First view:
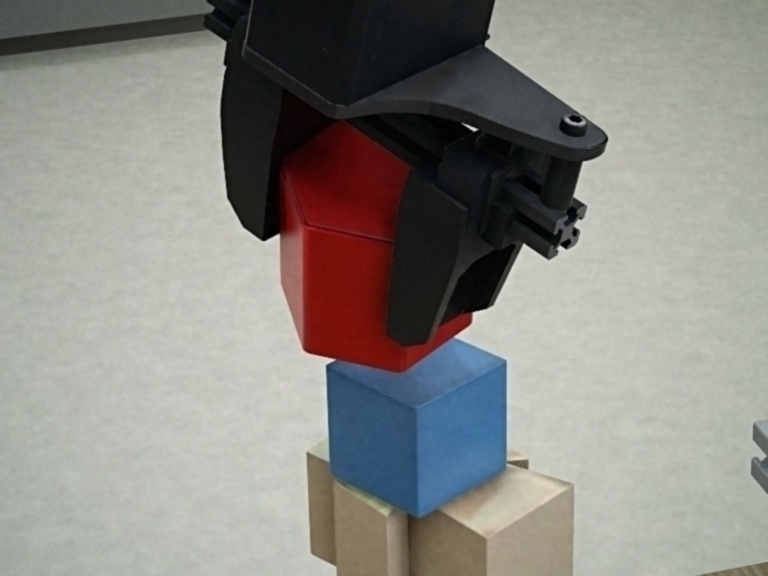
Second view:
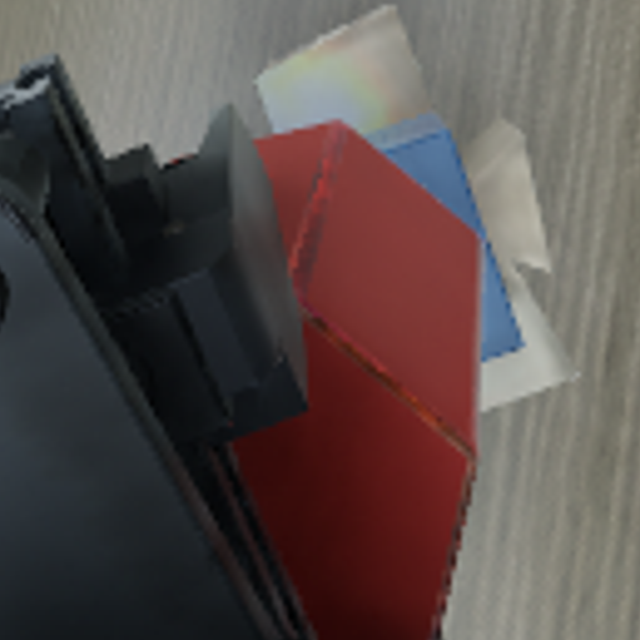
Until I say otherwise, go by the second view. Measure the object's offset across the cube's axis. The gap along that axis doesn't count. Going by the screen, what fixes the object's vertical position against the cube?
Bring it lower

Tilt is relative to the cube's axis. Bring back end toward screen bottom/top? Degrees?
Toward screen top, 18°

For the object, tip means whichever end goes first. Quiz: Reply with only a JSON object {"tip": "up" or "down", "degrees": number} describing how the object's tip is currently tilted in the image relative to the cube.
{"tip": "up", "degrees": 18}

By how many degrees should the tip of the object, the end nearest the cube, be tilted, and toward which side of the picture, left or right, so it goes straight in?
6° to the left

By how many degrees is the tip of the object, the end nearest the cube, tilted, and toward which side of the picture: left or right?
6° to the right

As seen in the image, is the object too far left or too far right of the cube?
Too far left

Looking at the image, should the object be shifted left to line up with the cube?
No

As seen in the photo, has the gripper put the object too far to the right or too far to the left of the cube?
It has put it too far to the left.
